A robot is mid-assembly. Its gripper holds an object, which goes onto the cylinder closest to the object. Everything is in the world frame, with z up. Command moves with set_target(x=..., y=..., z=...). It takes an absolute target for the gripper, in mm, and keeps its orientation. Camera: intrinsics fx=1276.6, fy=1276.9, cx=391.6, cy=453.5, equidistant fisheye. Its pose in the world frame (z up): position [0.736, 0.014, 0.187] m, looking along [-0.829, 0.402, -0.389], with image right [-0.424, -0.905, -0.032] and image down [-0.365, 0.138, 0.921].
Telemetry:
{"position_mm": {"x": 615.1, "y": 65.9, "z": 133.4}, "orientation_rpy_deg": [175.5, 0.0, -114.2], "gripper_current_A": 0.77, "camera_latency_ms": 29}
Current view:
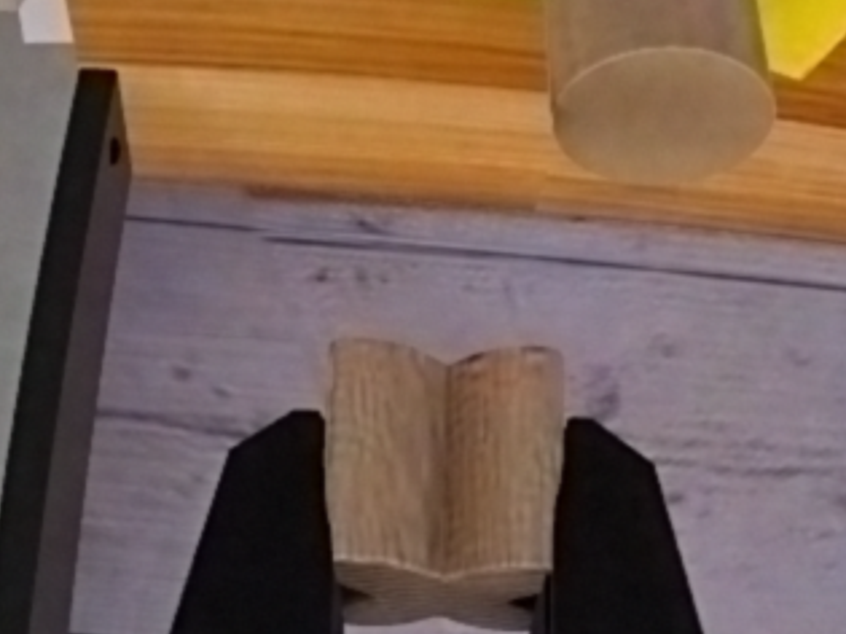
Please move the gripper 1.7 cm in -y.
set_target(x=615.1, y=48.9, z=133.4)
